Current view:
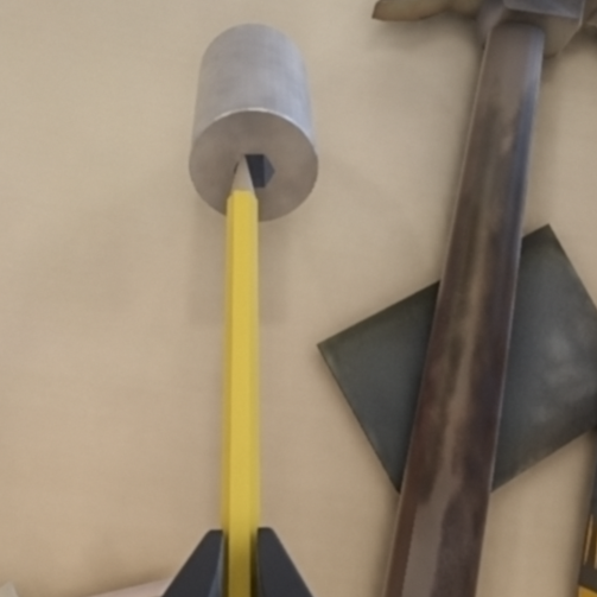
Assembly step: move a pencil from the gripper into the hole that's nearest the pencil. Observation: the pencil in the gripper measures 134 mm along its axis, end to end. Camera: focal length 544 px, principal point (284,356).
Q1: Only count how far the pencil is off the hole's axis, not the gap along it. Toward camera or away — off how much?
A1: 7.0 mm toward the camera.
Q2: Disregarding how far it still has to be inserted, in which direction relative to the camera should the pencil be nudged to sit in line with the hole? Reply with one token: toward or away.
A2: away
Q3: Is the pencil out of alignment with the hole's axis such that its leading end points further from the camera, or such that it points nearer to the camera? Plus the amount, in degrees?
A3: nearer, 13°
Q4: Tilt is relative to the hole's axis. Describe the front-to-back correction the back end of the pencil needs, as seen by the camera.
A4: Leaning toward the camera
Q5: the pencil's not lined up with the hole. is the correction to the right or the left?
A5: to the right
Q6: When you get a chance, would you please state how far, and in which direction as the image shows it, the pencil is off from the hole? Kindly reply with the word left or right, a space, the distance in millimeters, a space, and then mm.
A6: left 3.3 mm
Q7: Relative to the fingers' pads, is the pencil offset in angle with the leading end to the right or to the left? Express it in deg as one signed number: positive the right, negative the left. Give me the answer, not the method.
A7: 0
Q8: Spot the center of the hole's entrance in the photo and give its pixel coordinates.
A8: (254,171)
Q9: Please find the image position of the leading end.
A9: (242,153)
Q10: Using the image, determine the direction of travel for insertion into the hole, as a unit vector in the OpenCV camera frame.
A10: [-0.04, -0.80, 0.60]
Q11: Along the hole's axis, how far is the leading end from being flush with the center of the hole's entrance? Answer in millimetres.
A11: 2.2 mm
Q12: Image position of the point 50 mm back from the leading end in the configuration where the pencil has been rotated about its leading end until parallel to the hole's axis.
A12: (240,283)
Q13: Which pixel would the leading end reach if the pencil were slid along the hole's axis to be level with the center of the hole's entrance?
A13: (242,149)
